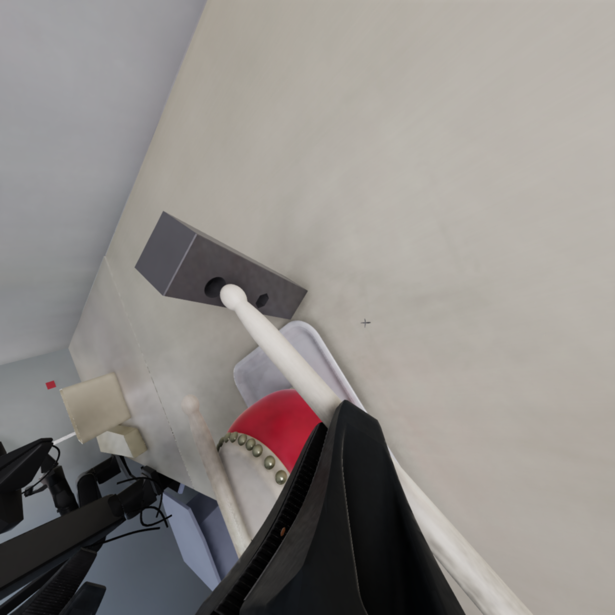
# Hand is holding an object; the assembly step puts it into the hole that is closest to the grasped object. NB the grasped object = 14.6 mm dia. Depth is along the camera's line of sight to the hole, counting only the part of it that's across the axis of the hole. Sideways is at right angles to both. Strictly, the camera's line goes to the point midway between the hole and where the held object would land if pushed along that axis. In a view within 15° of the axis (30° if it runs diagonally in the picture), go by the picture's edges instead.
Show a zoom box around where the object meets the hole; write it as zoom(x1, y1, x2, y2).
zoom(190, 230, 300, 340)
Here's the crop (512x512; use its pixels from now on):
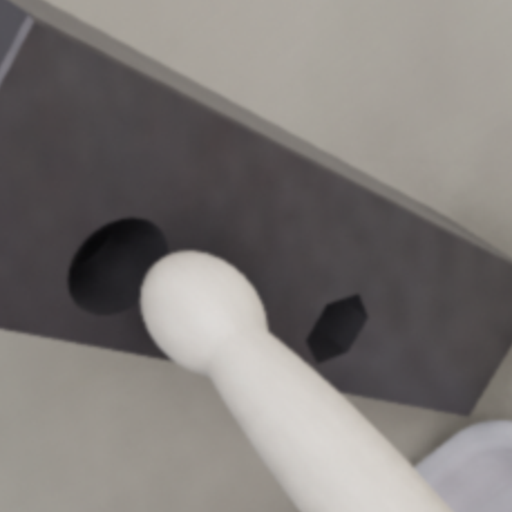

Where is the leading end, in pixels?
(163, 266)

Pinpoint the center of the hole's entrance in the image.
(120, 267)

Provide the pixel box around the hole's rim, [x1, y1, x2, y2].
[68, 218, 167, 315]

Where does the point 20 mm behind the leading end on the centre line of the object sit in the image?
(248, 364)

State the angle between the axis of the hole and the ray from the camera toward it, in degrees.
45

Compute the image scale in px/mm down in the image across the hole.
7.3

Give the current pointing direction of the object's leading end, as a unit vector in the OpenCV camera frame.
[-0.67, -0.68, 0.29]

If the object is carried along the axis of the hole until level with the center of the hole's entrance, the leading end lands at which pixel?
(138, 246)

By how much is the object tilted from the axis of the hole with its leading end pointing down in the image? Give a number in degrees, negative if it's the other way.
-9

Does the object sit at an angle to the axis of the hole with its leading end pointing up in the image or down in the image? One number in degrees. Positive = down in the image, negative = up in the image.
-9

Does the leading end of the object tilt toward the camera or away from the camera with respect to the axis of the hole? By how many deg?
9° toward

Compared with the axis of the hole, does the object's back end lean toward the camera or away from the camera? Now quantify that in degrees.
9° away
